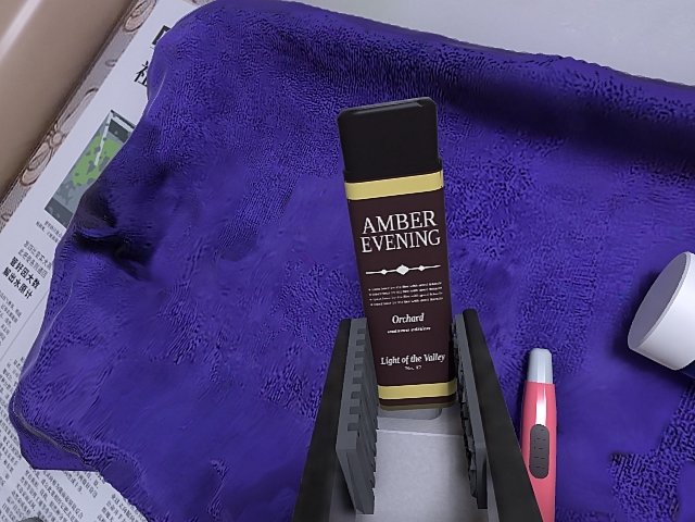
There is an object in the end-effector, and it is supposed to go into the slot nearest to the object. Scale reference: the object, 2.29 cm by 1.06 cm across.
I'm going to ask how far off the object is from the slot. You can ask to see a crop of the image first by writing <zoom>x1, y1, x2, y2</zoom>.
<zoom>240, 70, 640, 470</zoom>
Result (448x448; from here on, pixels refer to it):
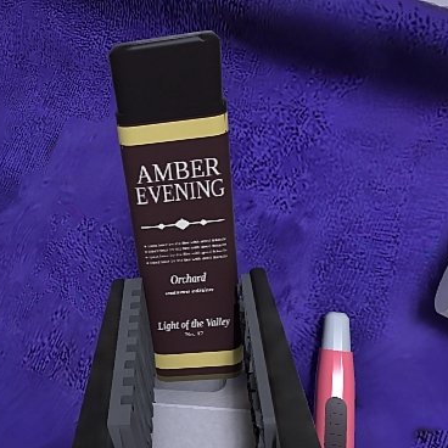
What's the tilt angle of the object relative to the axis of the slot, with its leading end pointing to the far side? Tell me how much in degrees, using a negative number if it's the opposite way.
5.1
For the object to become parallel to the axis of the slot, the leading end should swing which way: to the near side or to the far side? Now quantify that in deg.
Near side, 5.1 degrees
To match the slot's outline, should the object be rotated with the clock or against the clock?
with
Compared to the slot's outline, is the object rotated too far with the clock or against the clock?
against
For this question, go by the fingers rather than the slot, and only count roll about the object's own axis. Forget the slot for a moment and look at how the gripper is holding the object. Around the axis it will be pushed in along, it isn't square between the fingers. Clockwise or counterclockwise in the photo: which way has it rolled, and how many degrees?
counterclockwise, 2.3 degrees
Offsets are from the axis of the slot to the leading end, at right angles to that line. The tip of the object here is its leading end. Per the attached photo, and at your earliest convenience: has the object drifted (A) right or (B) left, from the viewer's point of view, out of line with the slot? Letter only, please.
A
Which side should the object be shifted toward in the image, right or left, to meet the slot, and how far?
Left, 4.9 mm
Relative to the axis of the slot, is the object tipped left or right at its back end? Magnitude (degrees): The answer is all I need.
Left, 0.7 degrees
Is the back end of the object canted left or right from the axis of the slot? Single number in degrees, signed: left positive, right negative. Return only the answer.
0.7
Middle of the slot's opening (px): (180, 376)
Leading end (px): (198, 367)
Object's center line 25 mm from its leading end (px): (189, 284)
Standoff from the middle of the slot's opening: 2.1 mm
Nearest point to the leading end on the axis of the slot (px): (179, 369)
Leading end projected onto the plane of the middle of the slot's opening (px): (199, 374)
